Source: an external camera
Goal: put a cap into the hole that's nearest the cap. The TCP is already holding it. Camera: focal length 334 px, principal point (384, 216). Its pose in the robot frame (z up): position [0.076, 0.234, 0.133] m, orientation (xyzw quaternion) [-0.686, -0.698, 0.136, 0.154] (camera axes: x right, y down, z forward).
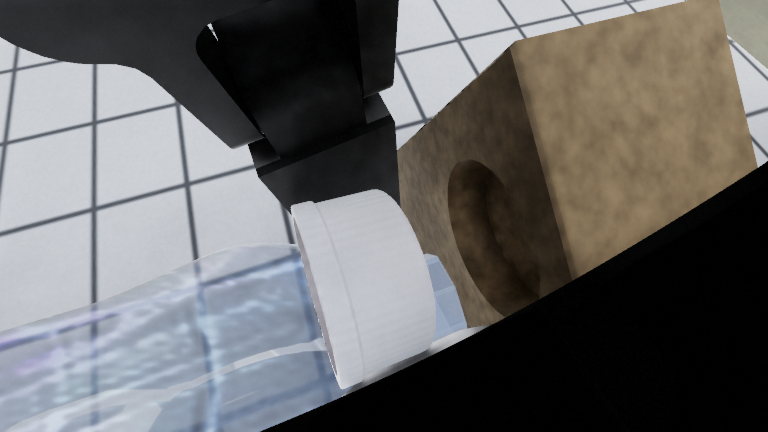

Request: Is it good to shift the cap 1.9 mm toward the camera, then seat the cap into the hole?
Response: Not yet. Swing the cap's tail end 8.1° away from the camera, pivoting on its leading end. Then make that move, and guide it straight in.

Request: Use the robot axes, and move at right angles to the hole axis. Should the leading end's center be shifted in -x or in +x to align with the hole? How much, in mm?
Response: 0.7 mm +x

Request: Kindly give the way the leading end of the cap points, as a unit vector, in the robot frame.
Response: [-0.35, 0.92, -0.14]

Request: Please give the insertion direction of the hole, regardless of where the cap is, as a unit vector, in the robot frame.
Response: [-0.34, 0.94, 0.00]

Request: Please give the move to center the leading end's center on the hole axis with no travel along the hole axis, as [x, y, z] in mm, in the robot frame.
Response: [0.7, 0.2, 1.8]
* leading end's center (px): (398, 266)
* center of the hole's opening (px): (484, 240)
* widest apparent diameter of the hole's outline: 173 px
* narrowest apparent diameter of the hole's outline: 72 px
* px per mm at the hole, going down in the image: 5.2
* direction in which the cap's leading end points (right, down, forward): [0.92, -0.25, 0.29]
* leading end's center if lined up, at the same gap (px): (400, 267)
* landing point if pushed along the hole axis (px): (479, 239)
